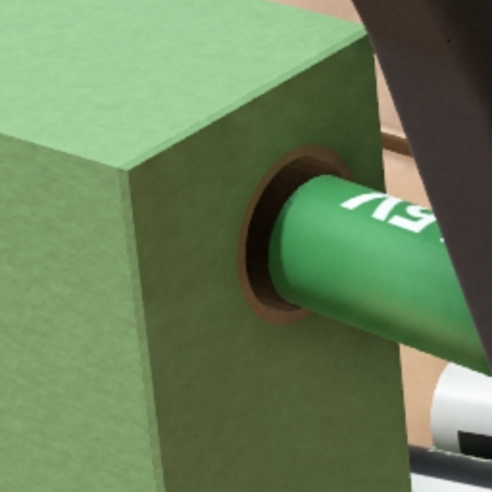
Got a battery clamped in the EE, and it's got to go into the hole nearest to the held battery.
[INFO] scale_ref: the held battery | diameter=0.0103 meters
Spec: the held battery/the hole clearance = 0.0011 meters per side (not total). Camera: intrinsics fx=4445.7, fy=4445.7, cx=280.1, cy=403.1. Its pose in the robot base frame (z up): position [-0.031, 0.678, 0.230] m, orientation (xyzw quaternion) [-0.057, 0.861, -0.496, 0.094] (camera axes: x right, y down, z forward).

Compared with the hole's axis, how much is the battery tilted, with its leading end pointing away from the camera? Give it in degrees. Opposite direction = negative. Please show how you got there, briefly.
Leading end at (306, 237)
10 mm back along its center line: (408, 274)
If it were straight, that would be at (407, 267)
The difference has a component of 3.3 px farther from the camera
At about 7.77 px/mm, that's 3.3 / 7.77 = 0.4 mm
Its tail end leans asin(0.4 / 10) = 2° that way, so its leading end points closer to the camera
=> -2

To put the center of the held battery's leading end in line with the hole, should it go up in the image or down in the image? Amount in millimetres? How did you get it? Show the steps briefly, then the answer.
Leading end at (306, 237), hole at (298, 234)
Gap along the axis ≈ 0.5 mm
Pushed straight in, it lands at (301, 235)
Its miss has a component of 0.5 px down in the image
Scale that way ≈ 13.02 px/mm
Offset = 0.5 / 13.02 = 0.0 mm
=> 0.0 mm

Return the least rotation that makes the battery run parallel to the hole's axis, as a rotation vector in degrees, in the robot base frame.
[2, 3, 0]

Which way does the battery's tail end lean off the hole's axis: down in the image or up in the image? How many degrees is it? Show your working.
Leading end at (306, 237)
10 mm back along its center line: (408, 274)
If it were straight, that would be at (407, 267)
The difference has a component of 6.2 px down in the image
At about 13.25 px/mm, that's 6.2 / 13.25 = 0.5 mm
Its tail end leans asin(0.5 / 10) = 3° that way, so its leading end points up in the image
=> 3° down

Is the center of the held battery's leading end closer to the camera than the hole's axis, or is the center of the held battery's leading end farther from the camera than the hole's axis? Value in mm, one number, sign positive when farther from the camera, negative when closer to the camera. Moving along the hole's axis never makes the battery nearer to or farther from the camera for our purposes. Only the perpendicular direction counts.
+0.5

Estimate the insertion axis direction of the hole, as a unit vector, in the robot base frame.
[0.87, -0.49, 0.00]

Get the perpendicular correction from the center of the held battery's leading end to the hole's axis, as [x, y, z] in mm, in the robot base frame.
[0.2, 0.3, 0.3]
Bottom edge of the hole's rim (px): (275, 311)
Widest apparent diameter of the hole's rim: 162 px
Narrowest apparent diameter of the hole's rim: 98 px
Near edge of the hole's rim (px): (250, 220)
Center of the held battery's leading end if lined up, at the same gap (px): (303, 235)
